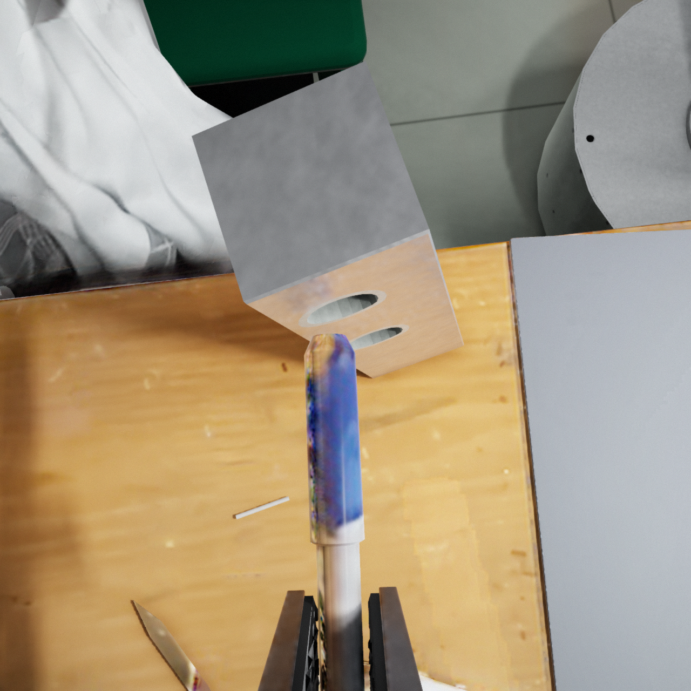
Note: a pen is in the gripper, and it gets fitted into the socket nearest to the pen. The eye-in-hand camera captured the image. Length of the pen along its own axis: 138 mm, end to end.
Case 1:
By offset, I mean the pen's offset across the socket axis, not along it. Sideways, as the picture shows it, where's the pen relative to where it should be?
Too far left
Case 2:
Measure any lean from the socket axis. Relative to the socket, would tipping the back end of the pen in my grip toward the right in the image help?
Yes
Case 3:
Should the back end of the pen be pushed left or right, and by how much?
Right, 16°
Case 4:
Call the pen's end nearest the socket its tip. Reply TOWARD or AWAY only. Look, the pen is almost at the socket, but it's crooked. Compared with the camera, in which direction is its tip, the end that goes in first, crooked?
TOWARD
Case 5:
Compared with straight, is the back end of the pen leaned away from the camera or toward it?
Away from the camera
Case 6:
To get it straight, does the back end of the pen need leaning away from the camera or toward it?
Toward the camera
